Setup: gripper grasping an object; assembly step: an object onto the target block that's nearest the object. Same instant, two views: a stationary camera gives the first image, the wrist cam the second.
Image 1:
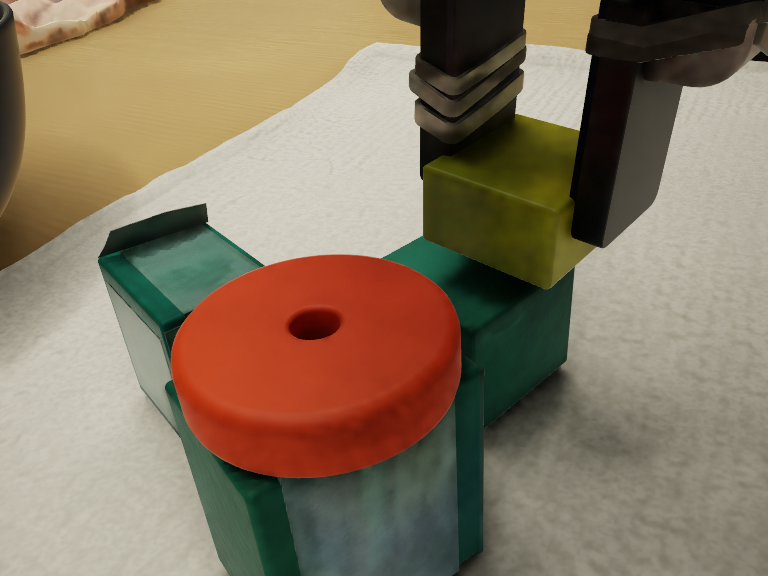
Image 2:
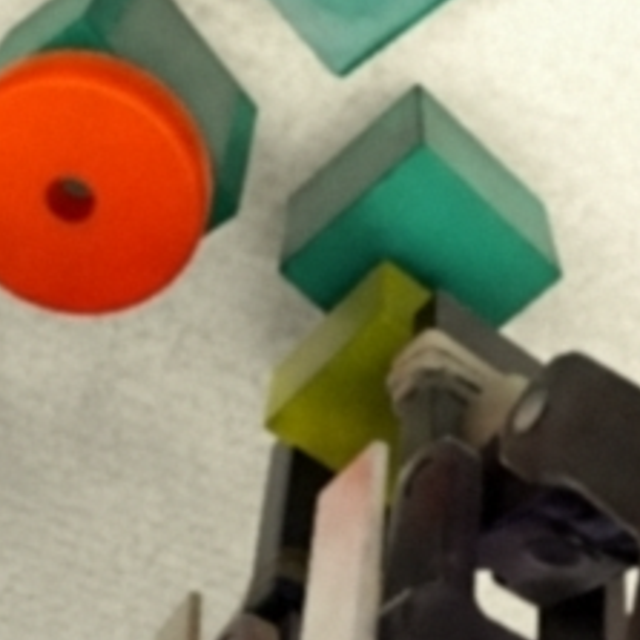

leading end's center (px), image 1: (526, 229)
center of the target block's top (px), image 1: (464, 265)
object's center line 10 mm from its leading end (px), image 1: (531, 181)
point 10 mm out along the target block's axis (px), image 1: (463, 220)
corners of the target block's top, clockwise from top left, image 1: (351, 271), (458, 213), (578, 259), (472, 333)
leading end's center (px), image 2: (403, 370)
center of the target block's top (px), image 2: (421, 276)
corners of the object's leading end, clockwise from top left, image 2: (270, 368), (385, 256), (537, 370), (420, 474)
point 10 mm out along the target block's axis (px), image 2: (423, 309)
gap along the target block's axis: 9 mm
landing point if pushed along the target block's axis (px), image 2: (402, 340)
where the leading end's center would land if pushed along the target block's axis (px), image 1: (524, 269)
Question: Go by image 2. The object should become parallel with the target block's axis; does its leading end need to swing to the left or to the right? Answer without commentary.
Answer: left
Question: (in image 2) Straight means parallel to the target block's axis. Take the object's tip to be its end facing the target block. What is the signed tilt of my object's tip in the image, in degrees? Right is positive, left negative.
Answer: 3°
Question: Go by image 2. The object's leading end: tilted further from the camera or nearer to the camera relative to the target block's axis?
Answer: nearer
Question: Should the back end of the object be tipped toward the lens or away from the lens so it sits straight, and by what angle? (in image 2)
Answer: Toward the lens, 2°
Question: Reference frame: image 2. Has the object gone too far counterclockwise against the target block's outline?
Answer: Yes
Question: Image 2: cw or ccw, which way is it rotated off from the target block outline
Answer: ccw
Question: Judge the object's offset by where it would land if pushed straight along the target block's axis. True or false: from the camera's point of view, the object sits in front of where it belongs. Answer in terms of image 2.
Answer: False
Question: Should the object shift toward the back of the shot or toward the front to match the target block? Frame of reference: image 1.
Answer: Toward the back
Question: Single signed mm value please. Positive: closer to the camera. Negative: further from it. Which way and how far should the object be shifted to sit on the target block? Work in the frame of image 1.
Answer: -1
